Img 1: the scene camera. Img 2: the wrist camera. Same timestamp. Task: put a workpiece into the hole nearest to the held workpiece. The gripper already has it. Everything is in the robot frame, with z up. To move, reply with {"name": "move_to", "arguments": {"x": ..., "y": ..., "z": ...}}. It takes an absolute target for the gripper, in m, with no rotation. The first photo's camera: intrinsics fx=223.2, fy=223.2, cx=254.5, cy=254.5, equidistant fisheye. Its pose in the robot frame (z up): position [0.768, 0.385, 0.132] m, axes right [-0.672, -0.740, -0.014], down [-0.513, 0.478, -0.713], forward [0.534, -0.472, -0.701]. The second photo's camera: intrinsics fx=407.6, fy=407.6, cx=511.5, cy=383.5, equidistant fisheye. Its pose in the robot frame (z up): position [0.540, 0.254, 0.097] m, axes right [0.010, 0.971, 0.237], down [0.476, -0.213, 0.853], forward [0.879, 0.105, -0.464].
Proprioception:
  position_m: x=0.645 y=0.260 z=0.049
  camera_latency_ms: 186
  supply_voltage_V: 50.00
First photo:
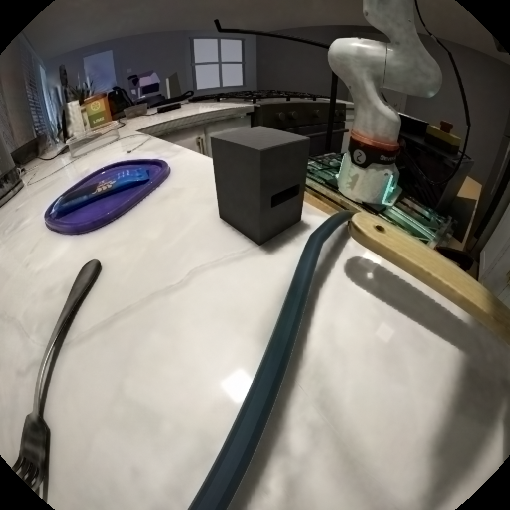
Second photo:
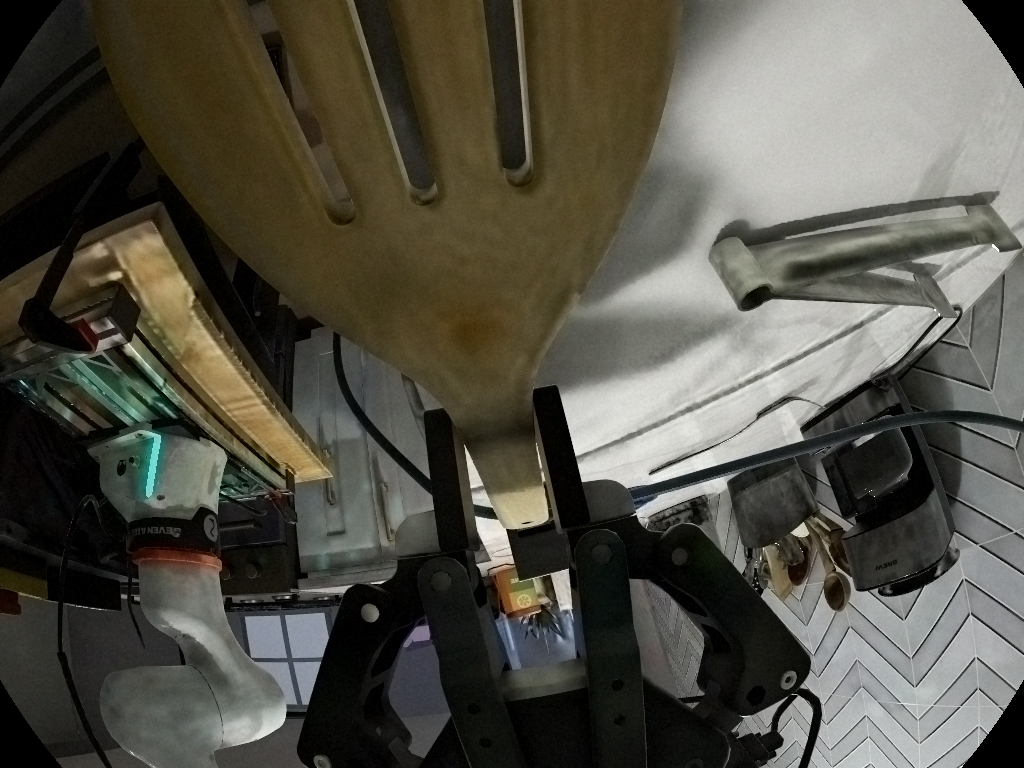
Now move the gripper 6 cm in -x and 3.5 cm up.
{"name": "move_to", "arguments": {"x": 0.585, "y": 0.260, "z": 0.084}}
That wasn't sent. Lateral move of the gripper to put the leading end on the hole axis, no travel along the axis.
{"name": "move_to", "arguments": {"x": 0.645, "y": 0.269, "z": 0.049}}
